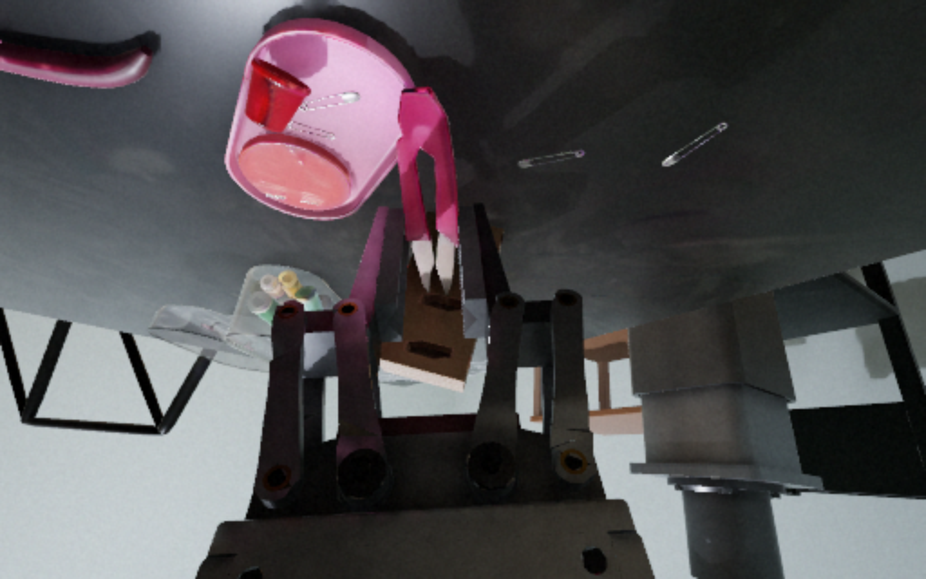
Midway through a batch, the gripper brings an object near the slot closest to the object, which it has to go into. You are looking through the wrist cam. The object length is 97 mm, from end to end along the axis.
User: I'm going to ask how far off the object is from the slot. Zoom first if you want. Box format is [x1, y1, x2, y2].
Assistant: [330, 170, 520, 360]
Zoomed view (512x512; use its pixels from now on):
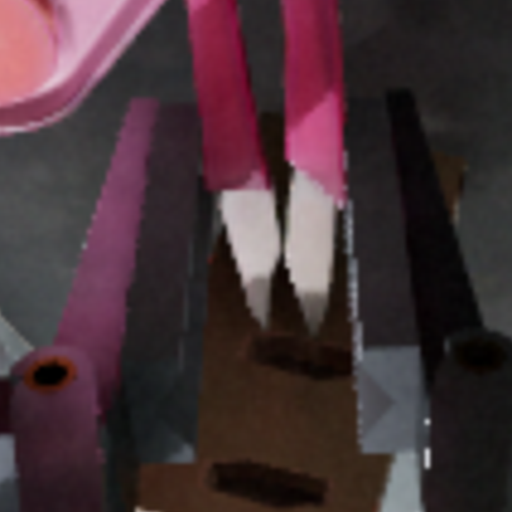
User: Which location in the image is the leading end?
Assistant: [291, 337]
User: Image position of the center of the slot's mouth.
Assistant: [304, 357]
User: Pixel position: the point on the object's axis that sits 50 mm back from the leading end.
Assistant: [268, 96]
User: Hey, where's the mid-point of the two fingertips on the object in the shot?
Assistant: [275, 153]
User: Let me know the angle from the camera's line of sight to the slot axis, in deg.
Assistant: 22 deg
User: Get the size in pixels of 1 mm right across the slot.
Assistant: 5.3
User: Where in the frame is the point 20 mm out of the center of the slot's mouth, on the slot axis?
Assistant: [301, 313]
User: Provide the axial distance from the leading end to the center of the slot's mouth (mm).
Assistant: 5.5 mm
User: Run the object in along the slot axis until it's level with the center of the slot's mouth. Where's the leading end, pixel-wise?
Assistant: [292, 349]
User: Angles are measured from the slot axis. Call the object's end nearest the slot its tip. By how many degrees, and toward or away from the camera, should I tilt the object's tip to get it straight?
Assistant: 27 degrees, away from the camera.
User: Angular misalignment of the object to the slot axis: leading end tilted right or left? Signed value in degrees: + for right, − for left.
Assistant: 0
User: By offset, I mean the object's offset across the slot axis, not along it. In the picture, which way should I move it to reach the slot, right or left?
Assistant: right
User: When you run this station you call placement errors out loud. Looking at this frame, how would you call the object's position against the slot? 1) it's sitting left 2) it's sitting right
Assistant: 1
